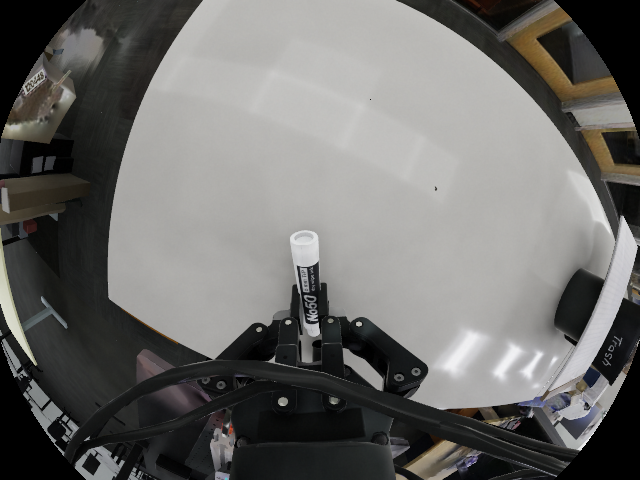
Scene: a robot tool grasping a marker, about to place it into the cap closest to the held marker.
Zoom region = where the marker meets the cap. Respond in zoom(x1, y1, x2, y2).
zoom(270, 270, 370, 370)
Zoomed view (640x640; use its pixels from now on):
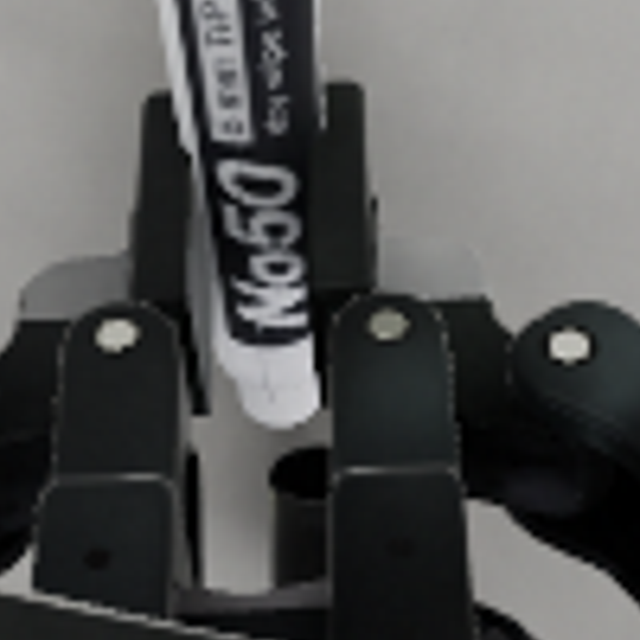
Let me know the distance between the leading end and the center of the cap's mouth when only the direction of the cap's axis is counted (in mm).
19
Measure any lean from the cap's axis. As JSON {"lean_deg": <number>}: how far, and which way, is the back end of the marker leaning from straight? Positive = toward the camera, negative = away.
{"lean_deg": 19}
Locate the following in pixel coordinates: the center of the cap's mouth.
[317, 473]
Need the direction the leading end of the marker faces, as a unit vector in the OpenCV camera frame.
[0.05, 0.84, 0.54]
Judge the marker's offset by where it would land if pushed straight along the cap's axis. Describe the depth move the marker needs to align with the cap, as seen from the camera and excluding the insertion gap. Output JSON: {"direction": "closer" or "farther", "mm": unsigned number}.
{"direction": "farther", "mm": 3}
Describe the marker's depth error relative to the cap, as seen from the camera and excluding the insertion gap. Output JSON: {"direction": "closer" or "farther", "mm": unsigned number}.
{"direction": "closer", "mm": 3}
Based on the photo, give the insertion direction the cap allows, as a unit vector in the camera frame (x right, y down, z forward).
[0.07, 0.97, 0.23]
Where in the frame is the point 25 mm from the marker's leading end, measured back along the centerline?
[269, 291]
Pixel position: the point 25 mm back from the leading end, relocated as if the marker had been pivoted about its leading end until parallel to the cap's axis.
[267, 251]
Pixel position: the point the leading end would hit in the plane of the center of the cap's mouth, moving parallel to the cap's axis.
[291, 487]
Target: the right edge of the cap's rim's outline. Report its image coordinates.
[360, 469]
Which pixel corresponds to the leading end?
[281, 393]
